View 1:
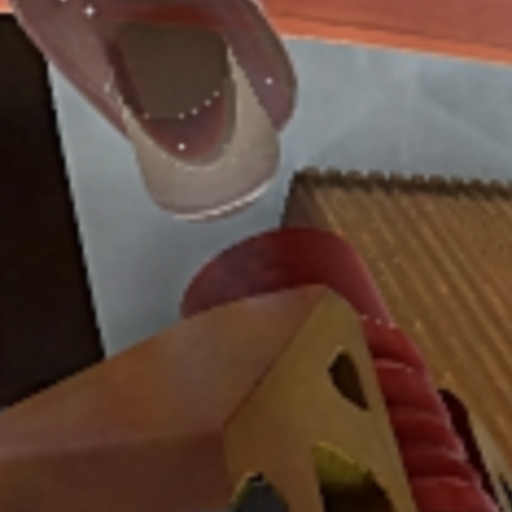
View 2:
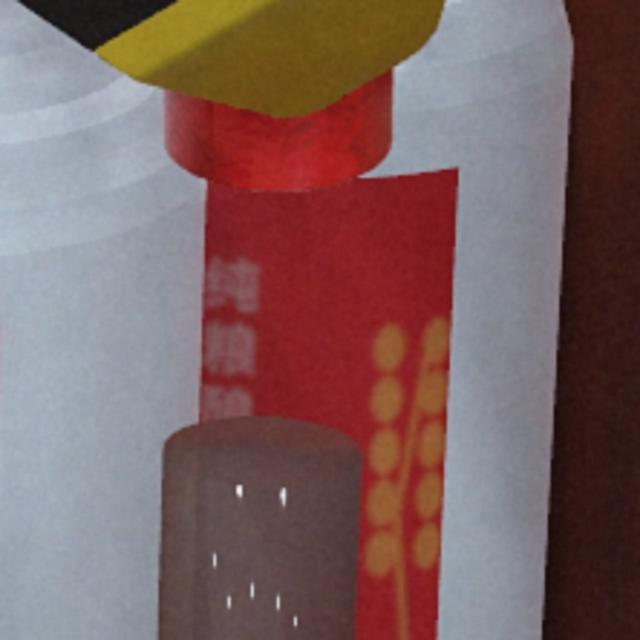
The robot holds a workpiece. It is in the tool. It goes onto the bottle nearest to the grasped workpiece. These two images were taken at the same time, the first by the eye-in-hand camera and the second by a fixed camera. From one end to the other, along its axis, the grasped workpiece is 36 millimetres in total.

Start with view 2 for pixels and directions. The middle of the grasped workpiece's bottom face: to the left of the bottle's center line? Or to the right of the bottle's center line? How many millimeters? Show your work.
Leading end at (277, 145), bottle at (262, 451)
Gap along the axis ≈ 29.6 mm
Pushed straight on, it lands at (266, 450)
Its miss has a component of 4.1 px to the right
Scale that way ≈ 10.86 px/mm
Offset = 4.1 / 10.86 = 0.4 mm
Answer: 0.4 mm right

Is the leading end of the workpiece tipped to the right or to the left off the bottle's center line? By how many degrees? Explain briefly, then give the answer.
Leading end at (277, 145)
10 mm back along its center line: (278, 45)
If it were straight, that would be at (281, 40)
The difference has a component of 2.9 px to the left
At about 11.15 px/mm, that's 2.9 / 11.15 = 0.3 mm
Its tail end leans asin(0.3 / 10) = 2° that way, so its leading end points to the right
Answer: 2° right

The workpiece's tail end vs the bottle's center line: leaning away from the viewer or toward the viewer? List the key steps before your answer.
Leading end at (277, 145)
10 mm back along its center line: (278, 45)
If it were straight, that would be at (281, 40)
The difference has a component of 4.5 px toward the viewer
At about 3.21 px/mm, that's 4.5 / 3.21 = 1.4 mm
Its tail end leans asin(1.4 / 10) = 8° that way, so its leading end points away from the viewer
Answer: toward
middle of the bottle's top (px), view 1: (211, 162)
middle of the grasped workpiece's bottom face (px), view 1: (272, 297)
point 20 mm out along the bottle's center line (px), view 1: (248, 249)
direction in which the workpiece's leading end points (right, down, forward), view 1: [-0.29, -0.71, 0.64]
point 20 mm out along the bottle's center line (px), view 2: (269, 247)
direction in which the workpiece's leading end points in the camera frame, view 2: [-0.01, 0.89, 0.45]
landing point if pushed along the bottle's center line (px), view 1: (213, 159)
